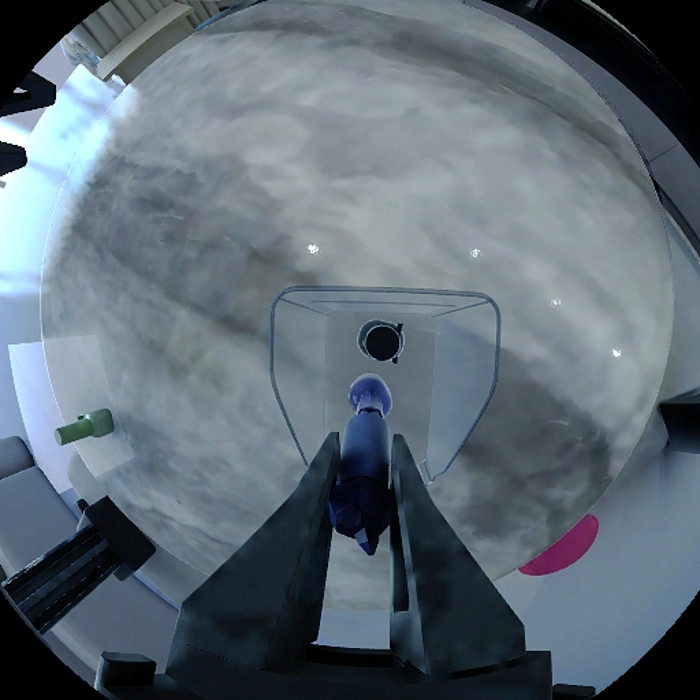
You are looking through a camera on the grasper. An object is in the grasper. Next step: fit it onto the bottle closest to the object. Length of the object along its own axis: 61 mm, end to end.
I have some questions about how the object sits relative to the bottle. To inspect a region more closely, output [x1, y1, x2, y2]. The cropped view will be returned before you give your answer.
[270, 370, 440, 540]
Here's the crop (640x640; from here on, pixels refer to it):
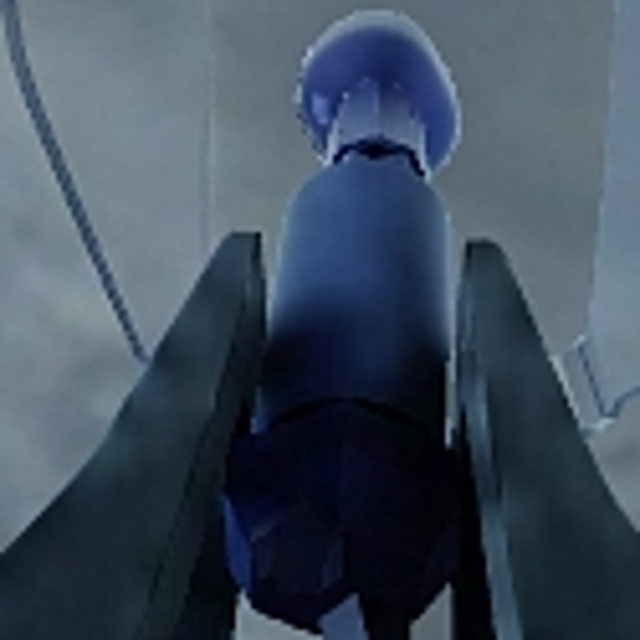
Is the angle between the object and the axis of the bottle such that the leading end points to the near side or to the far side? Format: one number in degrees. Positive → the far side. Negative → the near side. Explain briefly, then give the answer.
Leading end at (367, 230)
50 mm back along its center line: (339, 544)
If it were straight, that would be at (347, 435)
The difference has a component of 118.8 px to the far side
At about 9.84 px/mm, that's 118.8 / 9.84 = 12.1 mm
Its back end leans asin(12.1 / 50) = 14° that way, so its leading end points to the near side
So: -14
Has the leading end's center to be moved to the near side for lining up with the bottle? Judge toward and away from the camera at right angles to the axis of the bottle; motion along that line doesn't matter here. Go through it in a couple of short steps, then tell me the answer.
Leading end at (367, 230), bottle at (375, 186)
Gap along the axis ≈ 27.9 mm
Pushed straight on, it lands at (373, 167)
Its miss has a component of 19.3 px to the near side
Scale that way ≈ 6.5 px/mm
Offset = 19.3 / 6.5 = 3.0 mm
So: no
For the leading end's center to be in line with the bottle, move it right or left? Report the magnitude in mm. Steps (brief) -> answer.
Leading end at (367, 230), bottle at (375, 186)
Gap along the axis ≈ 27.9 mm
Pushed straight on, it lands at (373, 167)
Its miss has a component of 3.5 px left
Scale that way ≈ 6.79 px/mm
Offset = 3.5 / 6.79 = 0.5 mm
So: right, 0.5 mm
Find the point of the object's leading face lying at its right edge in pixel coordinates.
(451, 236)
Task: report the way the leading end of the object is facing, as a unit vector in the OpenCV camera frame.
[0.10, -0.30, 0.95]
